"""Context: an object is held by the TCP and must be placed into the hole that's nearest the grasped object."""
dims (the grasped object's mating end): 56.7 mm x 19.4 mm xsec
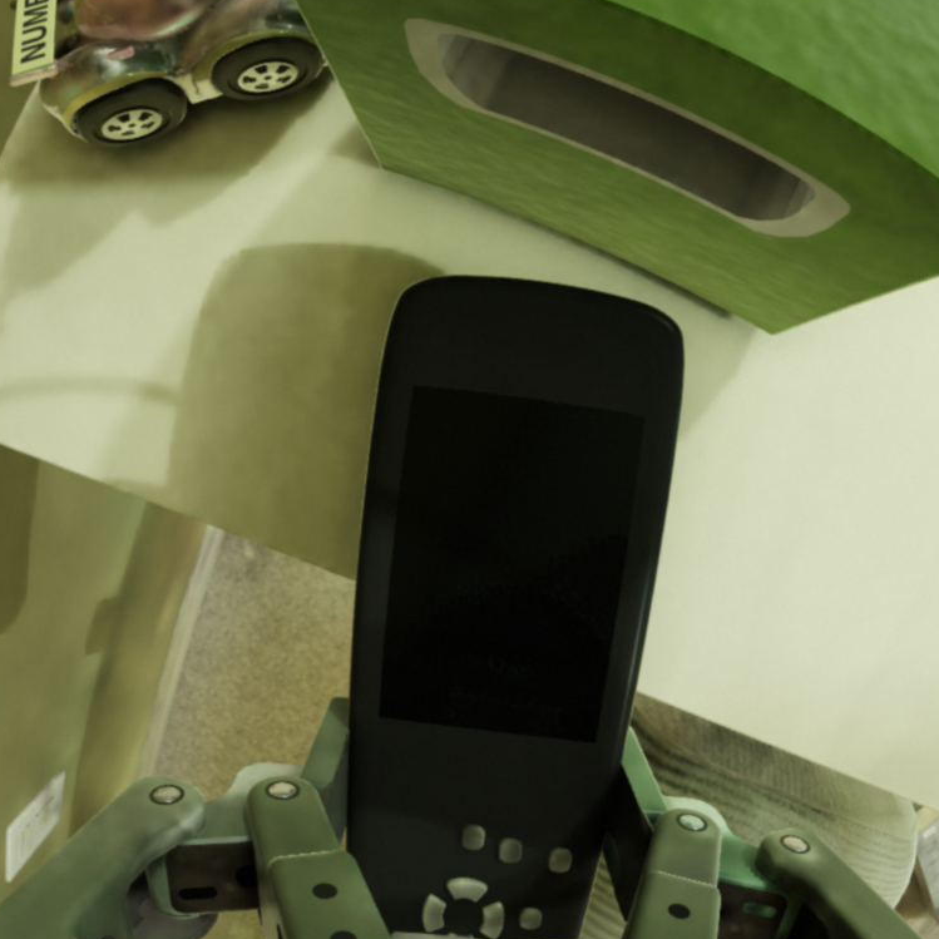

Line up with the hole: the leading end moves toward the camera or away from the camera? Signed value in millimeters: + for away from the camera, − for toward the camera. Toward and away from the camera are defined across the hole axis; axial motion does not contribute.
-29.2

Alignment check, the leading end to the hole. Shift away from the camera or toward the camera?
Toward

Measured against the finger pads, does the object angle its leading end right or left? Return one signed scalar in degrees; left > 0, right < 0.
1

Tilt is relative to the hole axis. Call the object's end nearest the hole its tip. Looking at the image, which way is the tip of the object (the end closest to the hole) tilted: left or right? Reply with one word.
left

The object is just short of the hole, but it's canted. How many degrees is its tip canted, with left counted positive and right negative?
+16°
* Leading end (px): [545, 284]
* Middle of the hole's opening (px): [621, 128]
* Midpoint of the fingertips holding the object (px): [477, 742]
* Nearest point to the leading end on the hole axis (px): [561, 245]
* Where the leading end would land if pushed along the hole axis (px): [593, 186]
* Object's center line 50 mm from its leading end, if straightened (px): [442, 516]
